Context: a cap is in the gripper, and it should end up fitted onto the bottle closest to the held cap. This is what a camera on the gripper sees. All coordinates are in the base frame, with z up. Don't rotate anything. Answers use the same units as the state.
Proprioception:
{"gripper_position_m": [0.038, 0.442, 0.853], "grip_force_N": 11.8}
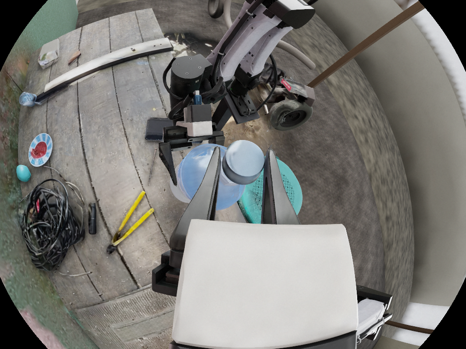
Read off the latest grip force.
11.8 N
